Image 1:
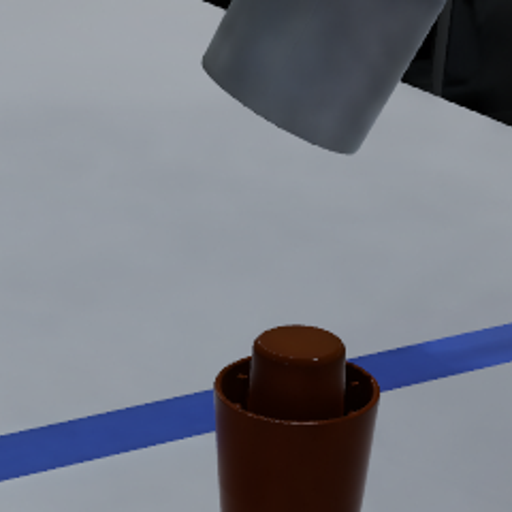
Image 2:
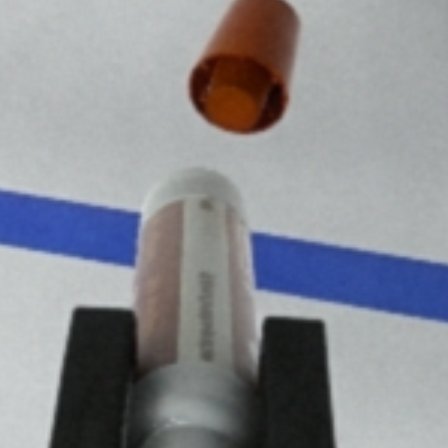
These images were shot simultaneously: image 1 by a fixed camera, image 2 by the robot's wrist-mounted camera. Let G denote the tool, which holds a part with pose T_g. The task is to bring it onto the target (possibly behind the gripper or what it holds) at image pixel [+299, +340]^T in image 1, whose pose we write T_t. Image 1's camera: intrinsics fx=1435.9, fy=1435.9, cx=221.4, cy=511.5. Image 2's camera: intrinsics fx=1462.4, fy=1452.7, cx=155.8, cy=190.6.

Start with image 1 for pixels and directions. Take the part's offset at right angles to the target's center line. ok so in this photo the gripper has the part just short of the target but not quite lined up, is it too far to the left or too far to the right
too far to the left
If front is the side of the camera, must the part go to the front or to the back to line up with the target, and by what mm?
To the back, 1 mm.
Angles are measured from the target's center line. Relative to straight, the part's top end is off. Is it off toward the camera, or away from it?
away
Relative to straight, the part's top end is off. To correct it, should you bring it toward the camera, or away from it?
toward
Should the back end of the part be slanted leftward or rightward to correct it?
It should be slanted leftward.
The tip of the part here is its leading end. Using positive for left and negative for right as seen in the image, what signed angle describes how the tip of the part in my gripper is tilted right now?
27°
